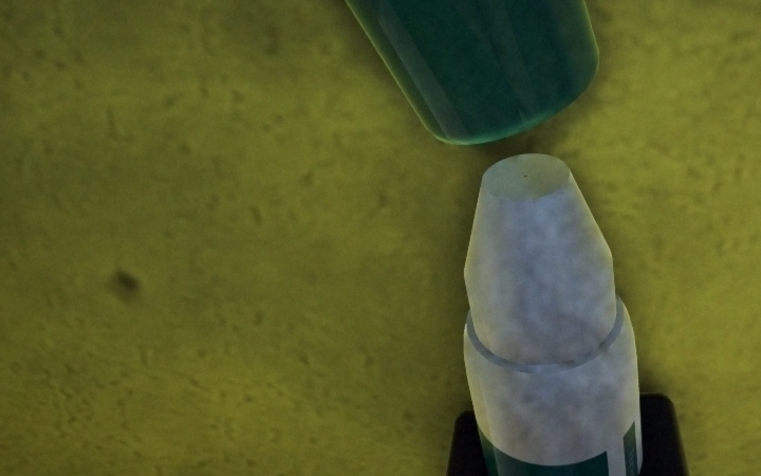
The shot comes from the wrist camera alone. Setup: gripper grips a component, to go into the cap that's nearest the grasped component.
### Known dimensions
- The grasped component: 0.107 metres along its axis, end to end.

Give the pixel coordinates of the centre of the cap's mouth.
(511, 90)

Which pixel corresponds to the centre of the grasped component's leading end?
(525, 176)

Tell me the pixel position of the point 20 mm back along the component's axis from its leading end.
(548, 340)

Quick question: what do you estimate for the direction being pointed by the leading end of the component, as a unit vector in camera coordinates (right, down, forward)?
[-0.14, -0.87, -0.48]

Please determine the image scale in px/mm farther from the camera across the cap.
4.8

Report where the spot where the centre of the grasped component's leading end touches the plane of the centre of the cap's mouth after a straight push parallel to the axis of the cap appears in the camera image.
(490, 101)

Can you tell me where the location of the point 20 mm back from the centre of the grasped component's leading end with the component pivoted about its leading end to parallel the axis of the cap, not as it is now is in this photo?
(596, 328)

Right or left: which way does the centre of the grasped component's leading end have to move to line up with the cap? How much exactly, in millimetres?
2.1 mm right

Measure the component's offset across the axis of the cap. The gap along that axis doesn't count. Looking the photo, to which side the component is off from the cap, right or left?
Left

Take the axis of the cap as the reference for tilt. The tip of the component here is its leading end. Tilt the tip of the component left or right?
Left
